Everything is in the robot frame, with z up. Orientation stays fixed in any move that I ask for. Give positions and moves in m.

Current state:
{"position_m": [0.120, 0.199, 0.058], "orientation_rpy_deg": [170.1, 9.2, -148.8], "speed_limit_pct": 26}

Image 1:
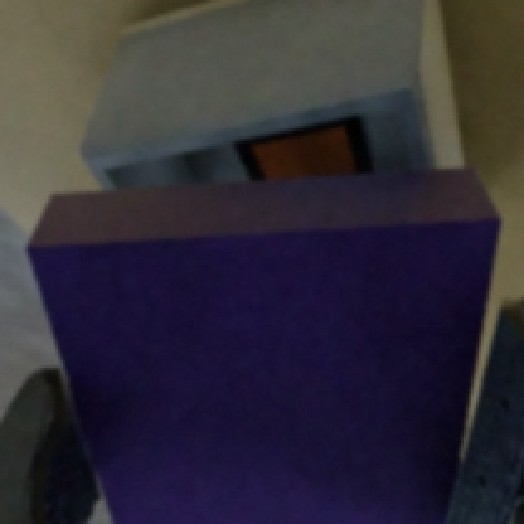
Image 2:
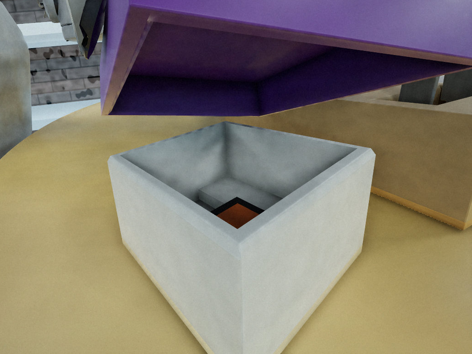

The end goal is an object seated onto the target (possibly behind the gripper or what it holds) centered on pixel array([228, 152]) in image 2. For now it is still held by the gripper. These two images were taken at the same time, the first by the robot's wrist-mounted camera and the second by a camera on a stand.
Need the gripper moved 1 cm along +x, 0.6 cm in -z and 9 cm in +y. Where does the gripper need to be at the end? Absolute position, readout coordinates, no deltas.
[0.130, 0.289, 0.052]
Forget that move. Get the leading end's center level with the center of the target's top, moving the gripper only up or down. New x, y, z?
[0.120, 0.199, 0.040]
